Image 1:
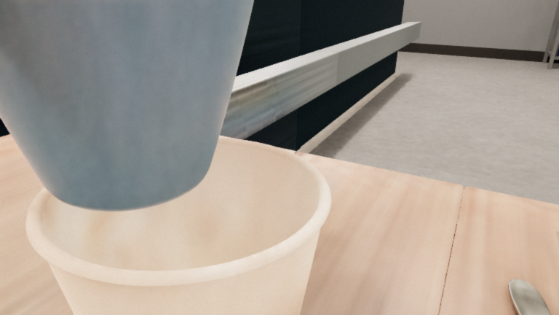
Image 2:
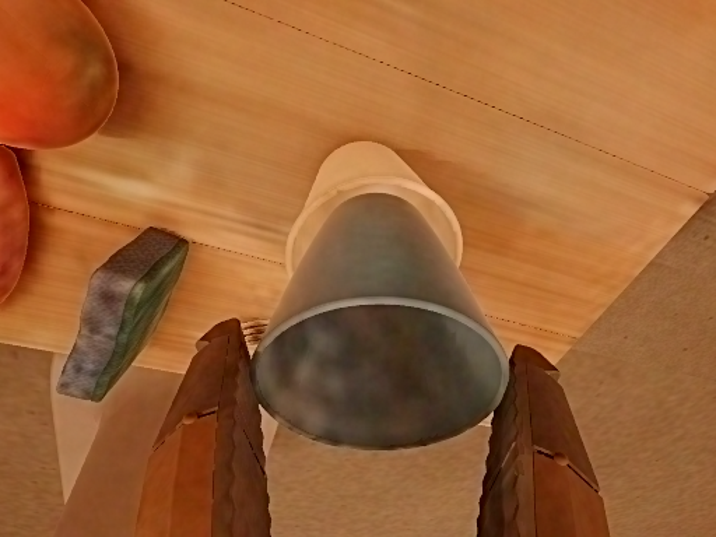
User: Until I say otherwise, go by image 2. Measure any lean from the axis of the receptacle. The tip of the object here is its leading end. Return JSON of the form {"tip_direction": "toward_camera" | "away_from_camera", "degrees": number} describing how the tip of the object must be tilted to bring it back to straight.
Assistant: {"tip_direction": "away_from_camera", "degrees": 3}
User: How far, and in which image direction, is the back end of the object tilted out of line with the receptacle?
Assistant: 6° to the left
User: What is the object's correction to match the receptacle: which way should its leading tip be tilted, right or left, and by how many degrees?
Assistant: Left, 6 degrees
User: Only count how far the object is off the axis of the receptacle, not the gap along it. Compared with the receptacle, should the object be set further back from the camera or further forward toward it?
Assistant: Further back
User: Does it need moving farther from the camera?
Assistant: Yes.
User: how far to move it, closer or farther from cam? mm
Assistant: farther, 17.9 mm
